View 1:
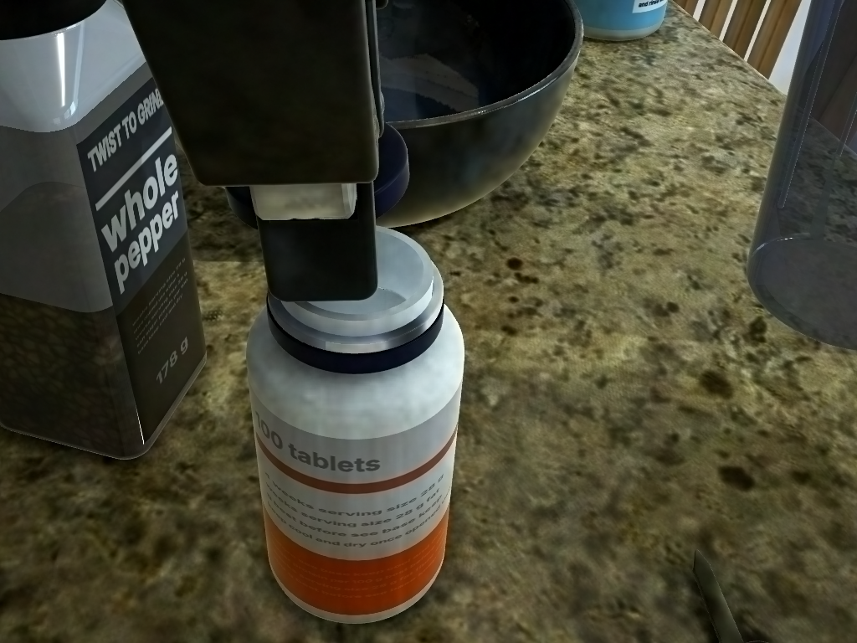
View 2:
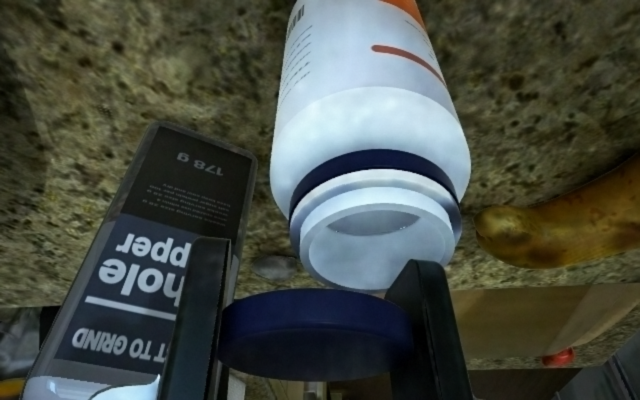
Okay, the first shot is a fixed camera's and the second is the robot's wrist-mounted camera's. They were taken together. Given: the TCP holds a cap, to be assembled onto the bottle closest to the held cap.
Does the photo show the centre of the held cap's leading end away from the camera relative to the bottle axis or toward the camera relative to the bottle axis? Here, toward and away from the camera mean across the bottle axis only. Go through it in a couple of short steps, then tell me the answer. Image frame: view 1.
View 1: leading end at (318, 182), bottle at (355, 269)
View 2: leading end at (314, 326), bottle at (376, 254)
Let g be the gap along the axis, d the offset away from view 1's camera, and s the offset to the right in view 1
s ≈ -7.4 mm
In view 1 it looks 18.4 mm out along the axis: 0.78 g + 0.62 d + 0.01 s = 18.4
In view 2 it looks -14.0 mm across the axis (right is positive): -0.96 d + 0.28 s = -14.0
Solving: g = 13.8 mm, d = 12.4 mm
=> Away
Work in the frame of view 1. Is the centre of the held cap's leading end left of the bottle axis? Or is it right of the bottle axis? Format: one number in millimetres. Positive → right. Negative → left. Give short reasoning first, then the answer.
Leading end at (318, 182), bottle at (355, 269)
Gap along the axis ≈ 13.8 mm
Pushed straight on, it lands at (320, 234)
Its miss has a component of 34.4 px left
Scale that way ≈ 4.63 px/mm
Offset = 34.4 / 4.63 = 7.4 mm
=> -7.4
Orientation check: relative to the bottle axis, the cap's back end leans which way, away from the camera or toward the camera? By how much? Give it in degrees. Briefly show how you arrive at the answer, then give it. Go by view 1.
If it were straight, the cap would be seen about 57° from end-on
It's seen about 56° from end-on
Its back end leans 57 - 56 = 1° toward the camera, so its leading end points away from the camera
=> Toward, 1°
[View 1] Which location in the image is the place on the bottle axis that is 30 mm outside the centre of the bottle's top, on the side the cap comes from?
(355, 145)
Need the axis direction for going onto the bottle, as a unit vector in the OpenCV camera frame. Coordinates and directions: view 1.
[-0.05, 0.75, 0.66]
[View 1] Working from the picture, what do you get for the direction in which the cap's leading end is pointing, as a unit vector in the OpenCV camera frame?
[0.07, 0.73, 0.68]
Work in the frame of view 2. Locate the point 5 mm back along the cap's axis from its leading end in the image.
(313, 351)
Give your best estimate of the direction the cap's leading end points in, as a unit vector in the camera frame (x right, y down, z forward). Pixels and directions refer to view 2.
[0.00, -0.81, 0.59]
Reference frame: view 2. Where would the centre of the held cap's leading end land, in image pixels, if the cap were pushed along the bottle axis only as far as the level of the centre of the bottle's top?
(315, 269)
